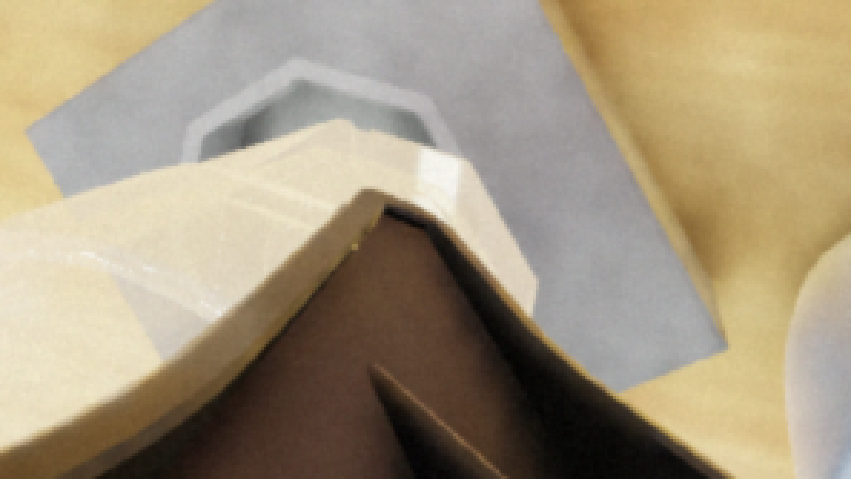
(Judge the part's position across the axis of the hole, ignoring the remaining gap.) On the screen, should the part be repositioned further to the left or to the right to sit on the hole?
It should be repositioned further to the left.

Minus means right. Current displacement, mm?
-20.2 mm

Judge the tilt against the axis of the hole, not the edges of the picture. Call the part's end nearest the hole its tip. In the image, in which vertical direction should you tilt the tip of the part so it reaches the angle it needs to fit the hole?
Down

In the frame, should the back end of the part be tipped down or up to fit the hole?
up

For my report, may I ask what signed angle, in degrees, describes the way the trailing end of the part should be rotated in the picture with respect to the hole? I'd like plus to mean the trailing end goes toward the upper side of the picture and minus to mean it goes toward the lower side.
+4°

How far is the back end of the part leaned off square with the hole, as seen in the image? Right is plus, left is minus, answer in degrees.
-5°

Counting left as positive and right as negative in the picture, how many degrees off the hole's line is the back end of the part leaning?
5°
